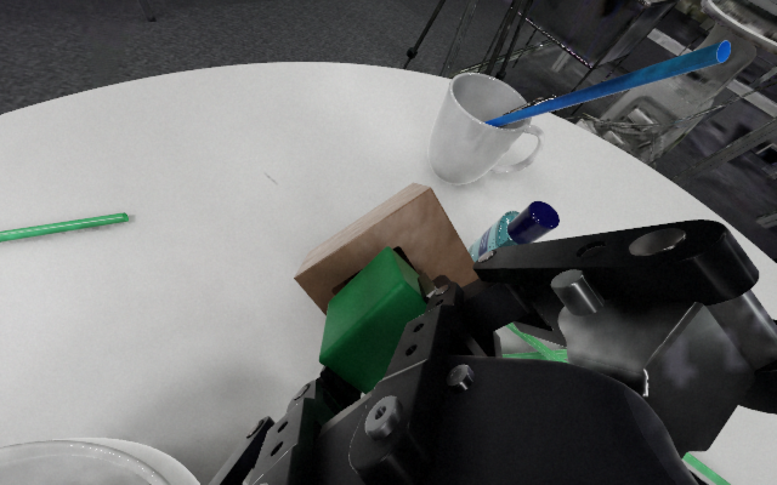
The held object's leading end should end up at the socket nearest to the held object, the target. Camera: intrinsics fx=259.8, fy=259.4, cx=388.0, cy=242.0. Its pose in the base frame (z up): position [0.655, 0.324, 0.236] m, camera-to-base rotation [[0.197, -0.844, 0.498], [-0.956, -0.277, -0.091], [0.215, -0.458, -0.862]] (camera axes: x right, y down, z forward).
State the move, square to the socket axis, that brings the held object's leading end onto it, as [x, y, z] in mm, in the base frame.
[-1.8, -1.8, -1.9]

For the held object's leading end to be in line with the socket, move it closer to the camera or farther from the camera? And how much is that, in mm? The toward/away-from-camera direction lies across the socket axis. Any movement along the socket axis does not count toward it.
farther, 3.1 mm

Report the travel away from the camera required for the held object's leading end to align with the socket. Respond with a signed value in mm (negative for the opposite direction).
3.1

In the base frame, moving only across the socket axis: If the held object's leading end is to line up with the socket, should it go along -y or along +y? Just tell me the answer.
-y

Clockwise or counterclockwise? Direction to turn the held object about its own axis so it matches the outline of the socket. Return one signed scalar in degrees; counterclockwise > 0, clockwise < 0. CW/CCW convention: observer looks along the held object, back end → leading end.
-11.0

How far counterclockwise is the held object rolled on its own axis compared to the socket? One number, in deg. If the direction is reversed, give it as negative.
11.0

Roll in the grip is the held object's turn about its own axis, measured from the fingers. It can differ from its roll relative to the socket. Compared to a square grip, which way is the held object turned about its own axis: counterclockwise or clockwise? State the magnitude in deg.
counterclockwise, 7.1°

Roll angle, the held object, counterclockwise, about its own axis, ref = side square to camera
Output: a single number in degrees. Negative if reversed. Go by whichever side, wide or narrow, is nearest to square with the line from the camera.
31.3

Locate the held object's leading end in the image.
(386, 299)

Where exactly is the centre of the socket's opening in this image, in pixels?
(386, 297)

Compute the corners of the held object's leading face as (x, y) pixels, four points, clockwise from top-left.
(327, 302), (387, 244), (442, 296), (385, 348)

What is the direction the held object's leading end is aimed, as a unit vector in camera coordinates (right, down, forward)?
[-0.13, -0.28, 0.95]

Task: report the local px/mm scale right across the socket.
1.6

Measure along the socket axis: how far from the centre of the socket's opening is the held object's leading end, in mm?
7.4 mm

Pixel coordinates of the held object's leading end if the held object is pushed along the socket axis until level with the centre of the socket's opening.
(385, 293)

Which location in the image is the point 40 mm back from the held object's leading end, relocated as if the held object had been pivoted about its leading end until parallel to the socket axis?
(395, 341)
